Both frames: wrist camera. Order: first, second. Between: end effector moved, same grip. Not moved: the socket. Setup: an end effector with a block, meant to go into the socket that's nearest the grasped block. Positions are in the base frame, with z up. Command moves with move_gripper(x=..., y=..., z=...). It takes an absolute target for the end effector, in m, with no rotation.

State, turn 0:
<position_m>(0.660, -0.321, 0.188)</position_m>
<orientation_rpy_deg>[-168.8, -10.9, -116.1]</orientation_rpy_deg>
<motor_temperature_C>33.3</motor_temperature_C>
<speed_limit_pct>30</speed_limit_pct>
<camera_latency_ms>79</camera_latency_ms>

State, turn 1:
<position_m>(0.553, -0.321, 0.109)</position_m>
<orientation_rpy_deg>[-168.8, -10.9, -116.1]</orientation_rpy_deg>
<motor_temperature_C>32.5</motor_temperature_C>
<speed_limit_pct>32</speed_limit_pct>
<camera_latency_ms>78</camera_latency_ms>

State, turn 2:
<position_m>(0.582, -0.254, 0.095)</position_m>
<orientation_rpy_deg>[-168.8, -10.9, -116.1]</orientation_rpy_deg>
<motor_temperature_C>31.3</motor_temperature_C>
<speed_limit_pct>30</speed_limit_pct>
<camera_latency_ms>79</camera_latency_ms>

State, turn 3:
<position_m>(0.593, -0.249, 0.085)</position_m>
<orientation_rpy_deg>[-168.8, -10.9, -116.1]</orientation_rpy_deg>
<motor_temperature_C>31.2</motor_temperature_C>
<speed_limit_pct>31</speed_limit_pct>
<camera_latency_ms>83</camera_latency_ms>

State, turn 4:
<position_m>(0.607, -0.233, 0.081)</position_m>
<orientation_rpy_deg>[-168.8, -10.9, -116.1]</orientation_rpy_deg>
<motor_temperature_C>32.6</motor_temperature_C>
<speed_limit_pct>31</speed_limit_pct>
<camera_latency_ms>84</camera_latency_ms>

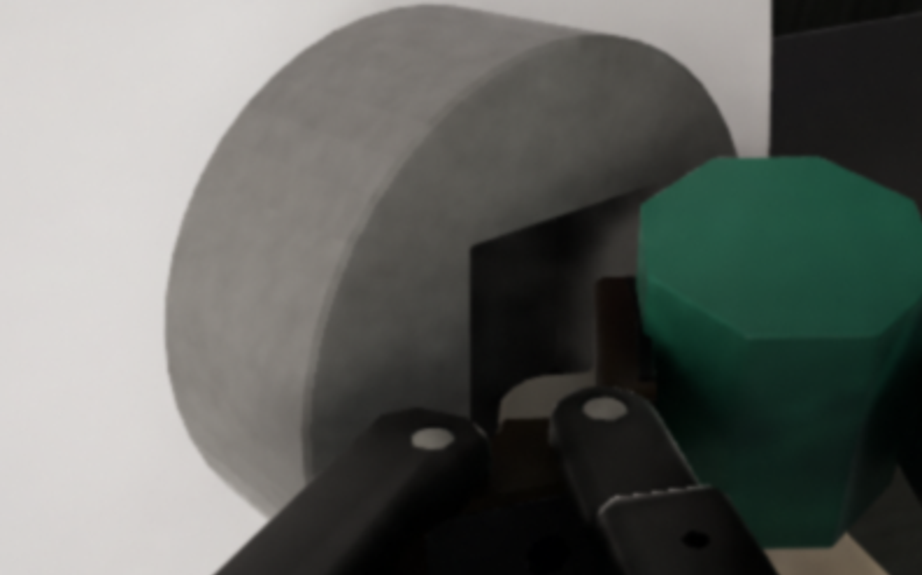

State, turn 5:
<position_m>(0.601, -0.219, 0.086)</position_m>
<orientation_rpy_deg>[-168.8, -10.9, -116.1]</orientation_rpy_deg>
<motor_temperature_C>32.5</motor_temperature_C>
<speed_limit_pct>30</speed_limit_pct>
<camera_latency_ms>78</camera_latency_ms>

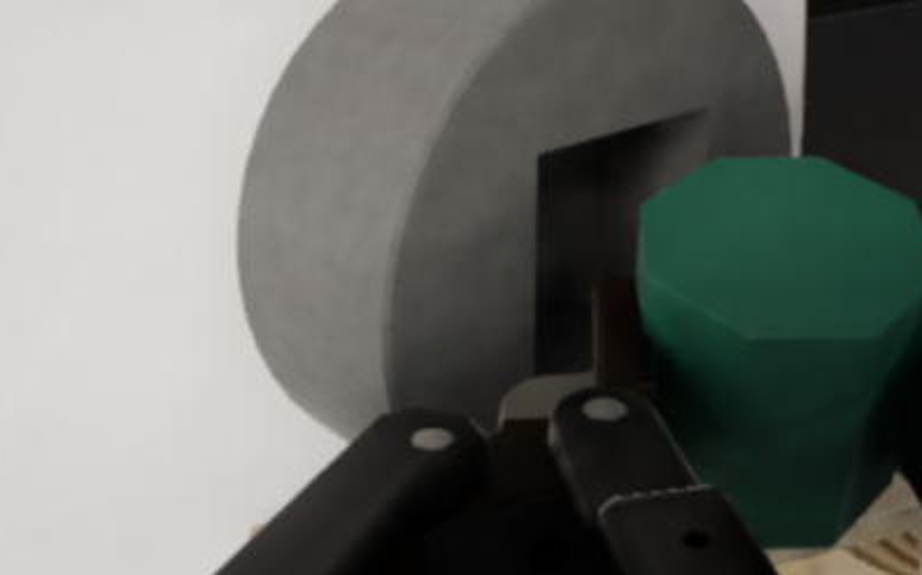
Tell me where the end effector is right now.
(0.601, -0.219, 0.086)

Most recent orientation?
[-168.8, -10.9, -116.1]

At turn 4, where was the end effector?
(0.607, -0.233, 0.081)
